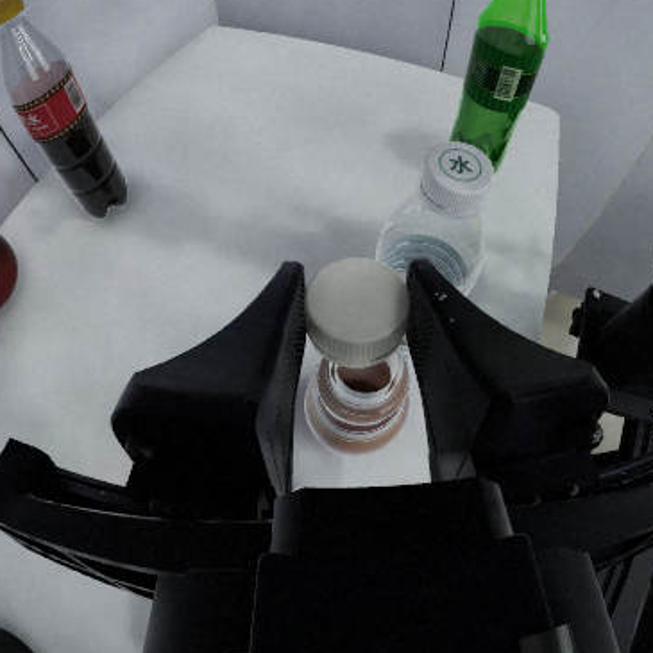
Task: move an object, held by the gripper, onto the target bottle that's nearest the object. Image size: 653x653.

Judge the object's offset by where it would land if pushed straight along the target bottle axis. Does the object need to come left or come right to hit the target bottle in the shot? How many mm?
Right, 5.3 mm

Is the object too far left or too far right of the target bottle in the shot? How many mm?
Left, 5.3 mm

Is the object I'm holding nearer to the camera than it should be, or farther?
It's farther than it should be.

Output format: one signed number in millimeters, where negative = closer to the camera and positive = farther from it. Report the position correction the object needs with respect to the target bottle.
-9.6

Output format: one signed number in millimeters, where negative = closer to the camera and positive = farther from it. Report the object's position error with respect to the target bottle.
9.6

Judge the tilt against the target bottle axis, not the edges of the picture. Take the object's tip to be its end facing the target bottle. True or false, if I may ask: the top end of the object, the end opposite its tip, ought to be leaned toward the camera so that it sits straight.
True

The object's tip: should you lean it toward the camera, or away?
away

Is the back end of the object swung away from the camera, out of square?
Yes
